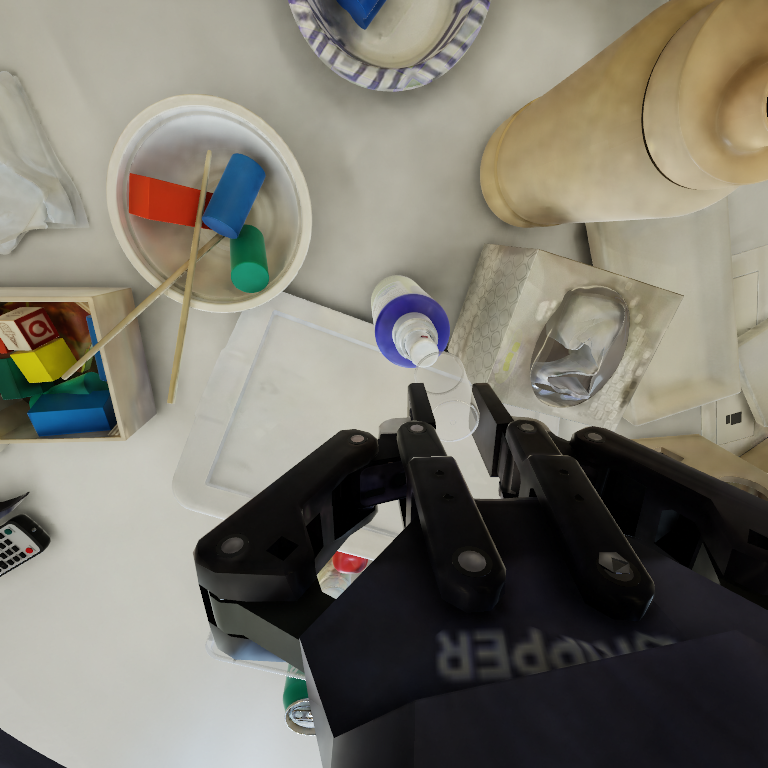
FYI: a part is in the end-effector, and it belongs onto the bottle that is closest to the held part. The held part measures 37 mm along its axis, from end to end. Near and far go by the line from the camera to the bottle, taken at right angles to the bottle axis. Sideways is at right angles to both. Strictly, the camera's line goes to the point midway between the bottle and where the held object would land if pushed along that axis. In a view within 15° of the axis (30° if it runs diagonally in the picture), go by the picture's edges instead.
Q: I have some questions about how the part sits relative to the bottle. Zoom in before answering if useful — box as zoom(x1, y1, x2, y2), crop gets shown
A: zoom(350, 310, 490, 450)
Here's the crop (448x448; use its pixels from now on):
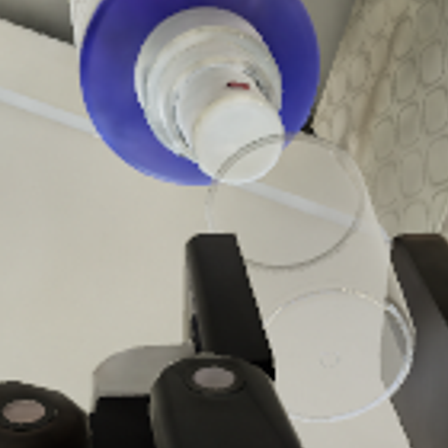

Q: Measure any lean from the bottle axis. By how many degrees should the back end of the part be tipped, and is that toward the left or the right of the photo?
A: 7°, toward the right.

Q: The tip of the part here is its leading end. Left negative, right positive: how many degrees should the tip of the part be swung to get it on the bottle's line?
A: -7°

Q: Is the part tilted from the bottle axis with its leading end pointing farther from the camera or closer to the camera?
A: Closer

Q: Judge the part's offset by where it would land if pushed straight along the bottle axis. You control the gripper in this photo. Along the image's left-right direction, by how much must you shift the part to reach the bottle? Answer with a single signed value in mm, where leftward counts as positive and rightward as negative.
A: +2 mm

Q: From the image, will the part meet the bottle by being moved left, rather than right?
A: Yes
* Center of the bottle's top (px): [238, 140]
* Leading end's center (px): [285, 203]
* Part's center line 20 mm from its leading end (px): [307, 280]
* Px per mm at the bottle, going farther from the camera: 5.6
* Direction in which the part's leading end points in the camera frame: [-0.03, -0.53, 0.85]
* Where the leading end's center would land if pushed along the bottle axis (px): [247, 135]
